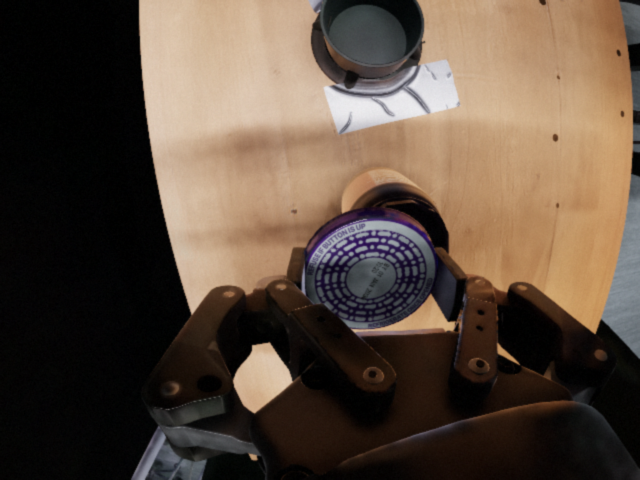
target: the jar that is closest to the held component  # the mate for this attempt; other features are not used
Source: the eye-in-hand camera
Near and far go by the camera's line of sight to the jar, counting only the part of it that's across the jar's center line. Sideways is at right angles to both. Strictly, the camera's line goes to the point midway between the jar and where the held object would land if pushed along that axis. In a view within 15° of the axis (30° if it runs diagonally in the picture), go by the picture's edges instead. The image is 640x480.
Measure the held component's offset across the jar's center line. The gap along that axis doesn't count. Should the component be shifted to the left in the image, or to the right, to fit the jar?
It should be shifted to the right.
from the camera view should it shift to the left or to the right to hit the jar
to the right
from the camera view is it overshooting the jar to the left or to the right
to the left
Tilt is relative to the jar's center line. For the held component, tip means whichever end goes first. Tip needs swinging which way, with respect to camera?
Away from the camera.
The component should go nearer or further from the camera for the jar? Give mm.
Further, 13.0 mm.
